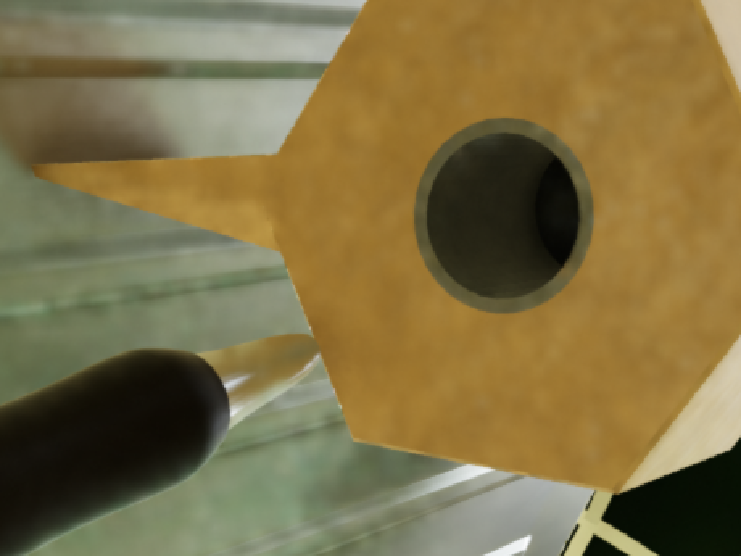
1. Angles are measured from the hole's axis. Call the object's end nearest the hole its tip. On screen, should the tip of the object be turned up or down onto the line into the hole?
down

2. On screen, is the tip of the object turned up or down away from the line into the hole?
up

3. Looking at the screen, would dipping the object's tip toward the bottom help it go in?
Yes

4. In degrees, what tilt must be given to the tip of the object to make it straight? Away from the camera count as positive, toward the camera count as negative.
+5.2°

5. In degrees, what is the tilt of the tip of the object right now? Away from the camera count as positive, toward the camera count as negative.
-5.2°

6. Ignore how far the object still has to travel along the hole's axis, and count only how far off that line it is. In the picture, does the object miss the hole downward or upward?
It misses downward in the picture.

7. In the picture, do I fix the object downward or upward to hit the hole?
Fix it upward in the picture.

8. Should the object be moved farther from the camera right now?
No
